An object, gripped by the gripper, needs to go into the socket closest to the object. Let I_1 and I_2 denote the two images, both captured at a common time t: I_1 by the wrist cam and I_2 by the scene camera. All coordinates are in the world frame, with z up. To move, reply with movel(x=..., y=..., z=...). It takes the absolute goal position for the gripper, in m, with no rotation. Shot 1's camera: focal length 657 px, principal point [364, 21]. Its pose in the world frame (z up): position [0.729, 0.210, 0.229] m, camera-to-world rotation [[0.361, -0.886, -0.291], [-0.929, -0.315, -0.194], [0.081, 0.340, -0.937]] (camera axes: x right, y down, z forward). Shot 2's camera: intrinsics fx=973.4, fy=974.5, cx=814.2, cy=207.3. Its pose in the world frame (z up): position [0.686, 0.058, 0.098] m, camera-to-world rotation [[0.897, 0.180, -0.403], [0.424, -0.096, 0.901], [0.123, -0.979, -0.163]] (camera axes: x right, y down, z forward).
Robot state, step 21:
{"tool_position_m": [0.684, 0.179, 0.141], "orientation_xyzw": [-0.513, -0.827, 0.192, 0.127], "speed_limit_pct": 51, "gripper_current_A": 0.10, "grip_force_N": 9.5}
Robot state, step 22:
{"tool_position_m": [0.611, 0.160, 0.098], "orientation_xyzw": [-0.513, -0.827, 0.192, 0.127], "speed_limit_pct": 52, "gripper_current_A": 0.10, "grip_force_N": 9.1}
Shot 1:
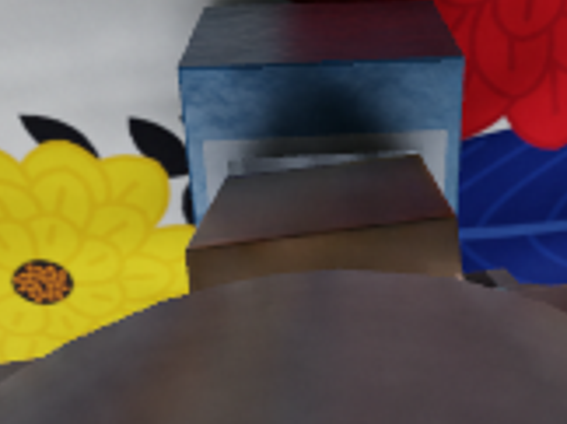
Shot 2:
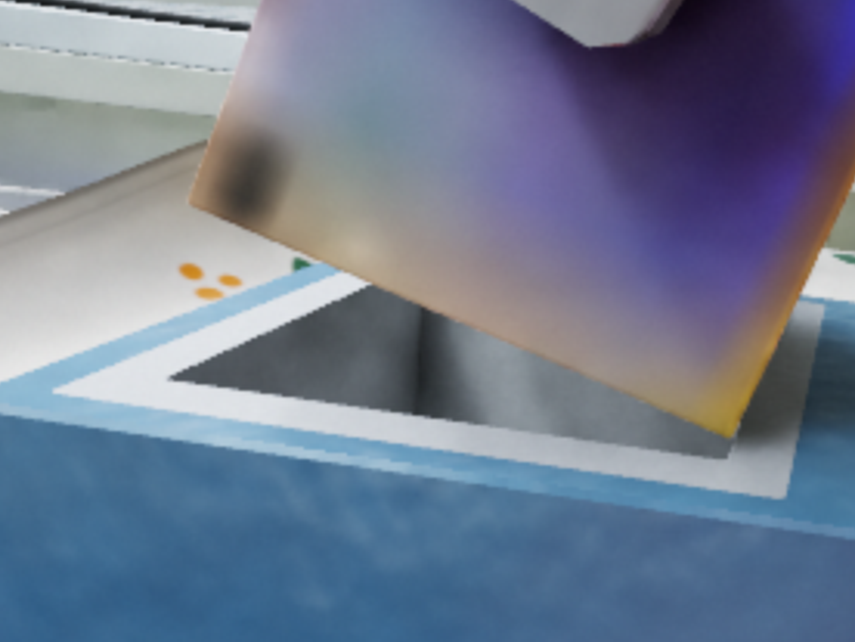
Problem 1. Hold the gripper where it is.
movel(x=0.611, y=0.160, z=0.098)
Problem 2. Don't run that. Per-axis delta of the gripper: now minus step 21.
[-0.073, -0.019, -0.043]
